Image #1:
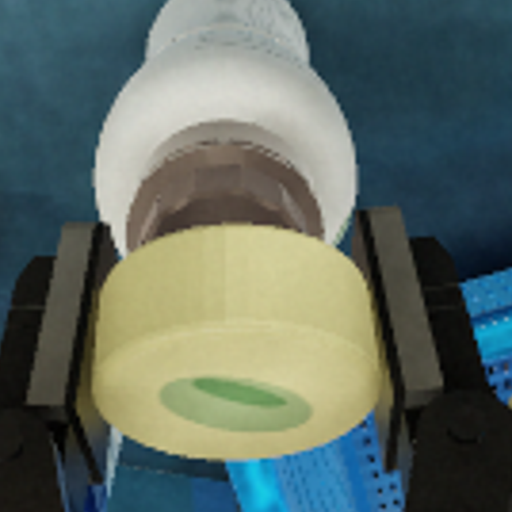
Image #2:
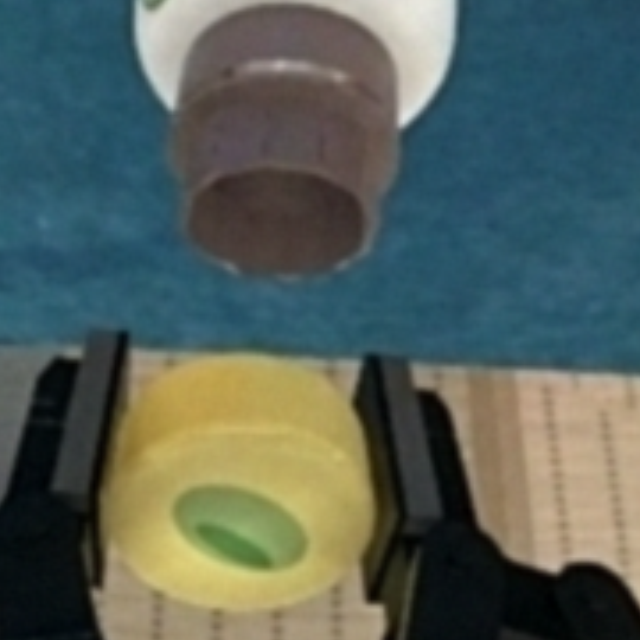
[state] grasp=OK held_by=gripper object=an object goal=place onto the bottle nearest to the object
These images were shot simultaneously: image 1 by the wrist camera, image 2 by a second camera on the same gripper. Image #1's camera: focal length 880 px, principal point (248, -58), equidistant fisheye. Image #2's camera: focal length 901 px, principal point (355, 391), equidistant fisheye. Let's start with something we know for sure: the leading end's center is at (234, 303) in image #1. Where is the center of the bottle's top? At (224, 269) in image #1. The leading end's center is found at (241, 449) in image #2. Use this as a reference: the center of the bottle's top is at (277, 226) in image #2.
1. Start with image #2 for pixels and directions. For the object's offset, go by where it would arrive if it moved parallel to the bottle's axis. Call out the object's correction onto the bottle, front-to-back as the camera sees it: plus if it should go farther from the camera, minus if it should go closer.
-11.5 mm

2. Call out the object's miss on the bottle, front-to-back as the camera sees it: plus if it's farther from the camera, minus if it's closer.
+11.5 mm

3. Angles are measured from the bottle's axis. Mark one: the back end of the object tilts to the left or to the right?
right

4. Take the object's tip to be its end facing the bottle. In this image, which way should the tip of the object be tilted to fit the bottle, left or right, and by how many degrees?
Right, 3 degrees

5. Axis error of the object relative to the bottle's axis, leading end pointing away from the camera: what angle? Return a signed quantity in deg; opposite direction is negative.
27

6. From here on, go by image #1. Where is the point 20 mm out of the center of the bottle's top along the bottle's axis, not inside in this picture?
(224, 318)

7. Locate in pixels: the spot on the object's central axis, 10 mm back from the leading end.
(235, 358)

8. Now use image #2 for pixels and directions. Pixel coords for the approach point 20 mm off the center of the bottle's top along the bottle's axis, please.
(270, 328)

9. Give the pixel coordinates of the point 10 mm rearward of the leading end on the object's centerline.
(241, 493)

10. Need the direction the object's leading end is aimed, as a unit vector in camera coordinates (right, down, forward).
[-0.10, -0.61, 0.78]

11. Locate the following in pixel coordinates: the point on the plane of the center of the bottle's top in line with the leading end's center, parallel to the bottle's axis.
(255, 261)

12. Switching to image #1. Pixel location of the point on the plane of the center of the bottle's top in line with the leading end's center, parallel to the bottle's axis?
(233, 213)
